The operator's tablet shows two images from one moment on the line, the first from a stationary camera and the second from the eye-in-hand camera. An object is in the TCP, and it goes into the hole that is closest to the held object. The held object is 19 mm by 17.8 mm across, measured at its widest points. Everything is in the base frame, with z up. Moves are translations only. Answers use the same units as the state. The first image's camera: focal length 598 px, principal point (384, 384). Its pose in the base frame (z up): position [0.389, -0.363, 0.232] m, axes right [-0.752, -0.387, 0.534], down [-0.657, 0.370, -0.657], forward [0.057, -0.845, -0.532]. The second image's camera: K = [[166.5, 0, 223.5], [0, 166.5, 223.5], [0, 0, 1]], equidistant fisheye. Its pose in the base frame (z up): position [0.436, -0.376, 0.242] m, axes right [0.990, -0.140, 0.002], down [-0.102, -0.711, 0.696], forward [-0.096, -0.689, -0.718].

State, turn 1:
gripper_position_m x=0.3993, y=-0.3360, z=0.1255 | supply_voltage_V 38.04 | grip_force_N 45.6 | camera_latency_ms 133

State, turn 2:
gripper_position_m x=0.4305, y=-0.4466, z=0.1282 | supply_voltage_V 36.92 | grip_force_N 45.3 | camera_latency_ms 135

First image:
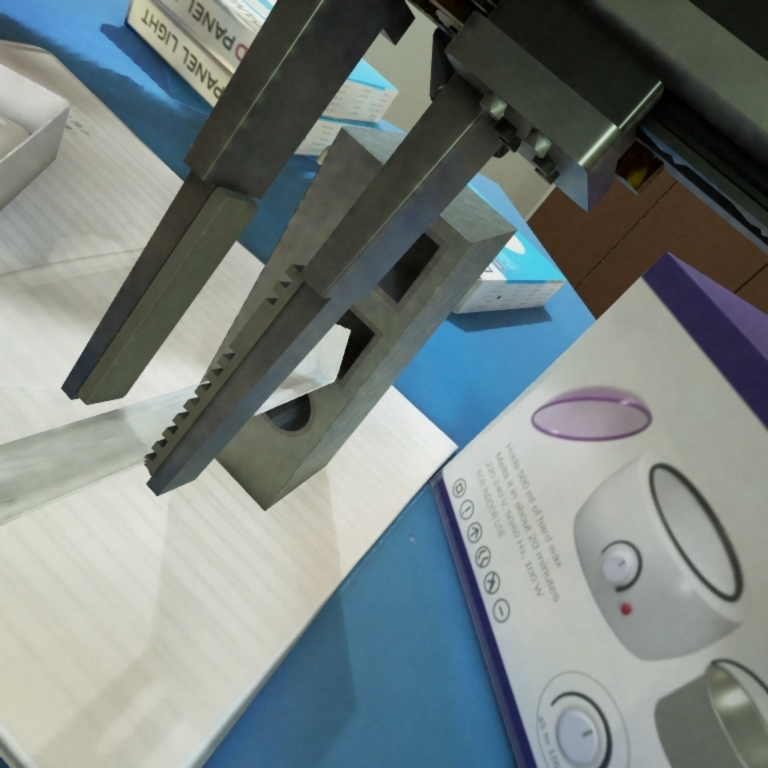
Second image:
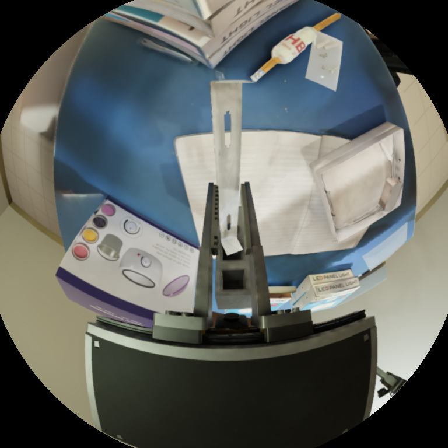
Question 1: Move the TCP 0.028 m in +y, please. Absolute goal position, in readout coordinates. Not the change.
x=0.4305, y=-0.4186, z=0.1282
